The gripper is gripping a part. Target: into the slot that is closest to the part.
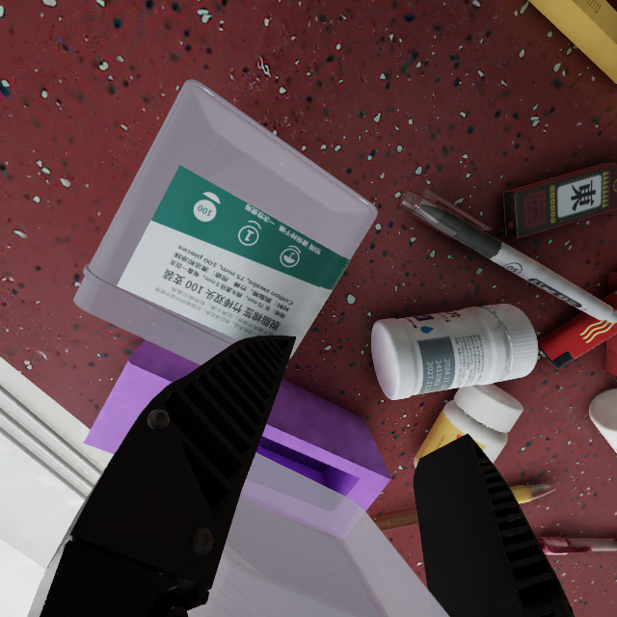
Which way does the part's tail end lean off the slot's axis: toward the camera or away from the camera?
Toward
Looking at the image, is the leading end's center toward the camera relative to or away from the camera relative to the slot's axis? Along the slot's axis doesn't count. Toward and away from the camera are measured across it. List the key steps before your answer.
Leading end at [278, 488], slot at [278, 468]
Gap along the axis ≈ 17.4 mm
Pushed straight in, it lands at [276, 457]
Its miss has a component of 10.7 px toward the camera
Scale that way ≈ 1.81 px/mm
Offset = 10.7 / 1.81 = 5.9 mm
=> Toward
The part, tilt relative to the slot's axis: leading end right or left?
Left
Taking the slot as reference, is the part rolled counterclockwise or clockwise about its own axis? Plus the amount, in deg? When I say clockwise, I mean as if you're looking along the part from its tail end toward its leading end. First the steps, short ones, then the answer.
Across its leading end, its midline runs from [267, 509] to [289, 468]
Matched to the slot, that would run from [268, 509] to [288, 468]
So it's rolled about 2° clockwise
=> Clockwise, 2°
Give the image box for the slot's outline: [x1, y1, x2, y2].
[188, 415, 360, 513]
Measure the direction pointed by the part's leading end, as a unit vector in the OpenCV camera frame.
[-0.27, 0.02, 0.96]
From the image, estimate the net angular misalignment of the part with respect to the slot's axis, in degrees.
21°
